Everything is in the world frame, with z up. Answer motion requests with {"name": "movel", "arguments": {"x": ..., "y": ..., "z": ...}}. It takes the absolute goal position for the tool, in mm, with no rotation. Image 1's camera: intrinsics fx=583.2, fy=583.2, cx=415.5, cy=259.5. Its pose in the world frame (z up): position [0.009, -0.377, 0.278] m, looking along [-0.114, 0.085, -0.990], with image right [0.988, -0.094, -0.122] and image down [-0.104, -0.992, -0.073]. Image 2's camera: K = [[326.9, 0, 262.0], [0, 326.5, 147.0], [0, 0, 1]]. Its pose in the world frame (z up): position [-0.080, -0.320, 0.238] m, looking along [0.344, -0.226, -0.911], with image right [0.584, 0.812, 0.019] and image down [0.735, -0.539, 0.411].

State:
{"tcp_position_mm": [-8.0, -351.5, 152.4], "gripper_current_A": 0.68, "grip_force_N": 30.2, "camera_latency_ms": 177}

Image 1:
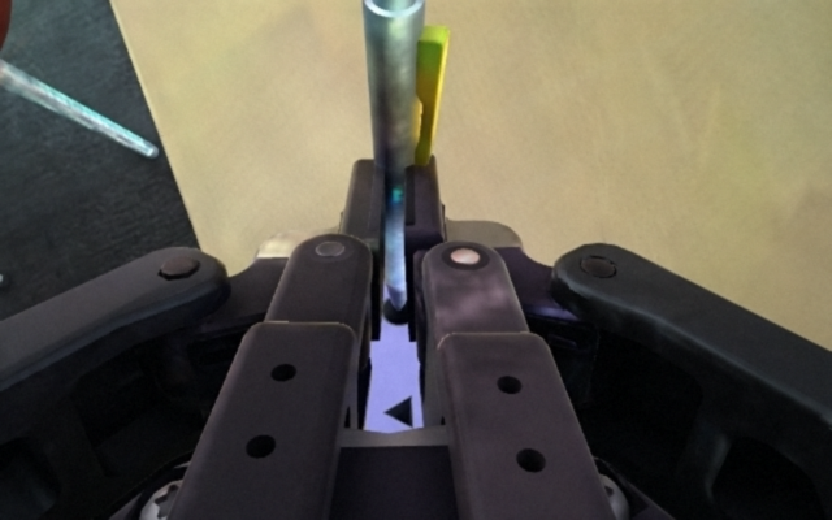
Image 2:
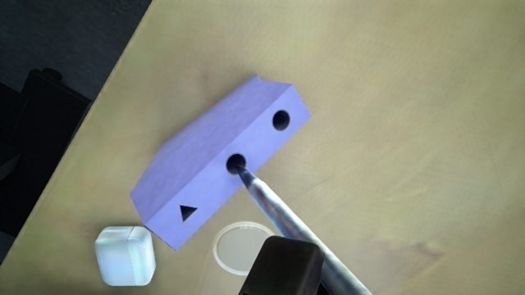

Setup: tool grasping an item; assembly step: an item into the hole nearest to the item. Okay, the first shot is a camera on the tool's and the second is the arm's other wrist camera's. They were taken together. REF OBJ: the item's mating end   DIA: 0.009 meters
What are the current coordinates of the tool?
[-8.0, -351.5, 152.4]

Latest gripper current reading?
0.68 A

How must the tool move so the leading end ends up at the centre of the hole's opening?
{"name": "movel", "arguments": {"x": -7.9, "y": -351.6, "z": 151.1}}
